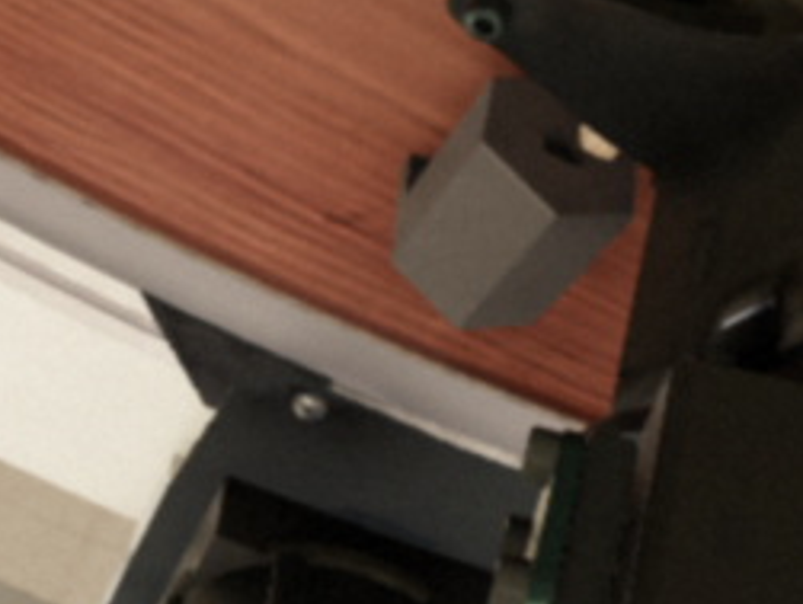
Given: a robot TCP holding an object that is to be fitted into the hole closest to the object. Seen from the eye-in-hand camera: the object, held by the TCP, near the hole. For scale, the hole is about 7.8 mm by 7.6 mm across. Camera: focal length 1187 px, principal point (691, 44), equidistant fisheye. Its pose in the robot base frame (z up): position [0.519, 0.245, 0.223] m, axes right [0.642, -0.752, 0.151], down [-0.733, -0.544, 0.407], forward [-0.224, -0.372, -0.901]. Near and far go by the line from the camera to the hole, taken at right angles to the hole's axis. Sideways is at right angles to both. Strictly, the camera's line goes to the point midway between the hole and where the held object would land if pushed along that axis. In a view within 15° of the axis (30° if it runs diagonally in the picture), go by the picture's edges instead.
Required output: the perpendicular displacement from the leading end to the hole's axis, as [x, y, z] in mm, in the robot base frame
[-1.3, 5.3, 2.3]

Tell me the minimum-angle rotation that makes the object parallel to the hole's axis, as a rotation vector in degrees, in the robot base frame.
[-1, -5, 4]

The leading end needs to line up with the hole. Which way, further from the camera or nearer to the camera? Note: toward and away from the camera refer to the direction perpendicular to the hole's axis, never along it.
nearer

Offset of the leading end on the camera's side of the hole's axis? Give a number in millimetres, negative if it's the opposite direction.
-4.2

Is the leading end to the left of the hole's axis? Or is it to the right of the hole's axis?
right

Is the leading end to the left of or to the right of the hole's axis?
right

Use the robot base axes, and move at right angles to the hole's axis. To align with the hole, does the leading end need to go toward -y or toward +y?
+y

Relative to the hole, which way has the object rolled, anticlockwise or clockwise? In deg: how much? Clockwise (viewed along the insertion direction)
Unclear from this view: probably between 25° clockwise and 11° anticlockwise. I'd look again from closer, or from another side.
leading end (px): (593, 145)
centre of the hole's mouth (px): (563, 144)
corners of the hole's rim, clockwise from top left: (547, 121), (583, 139), (581, 168), (543, 149)
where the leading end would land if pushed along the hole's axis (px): (590, 148)
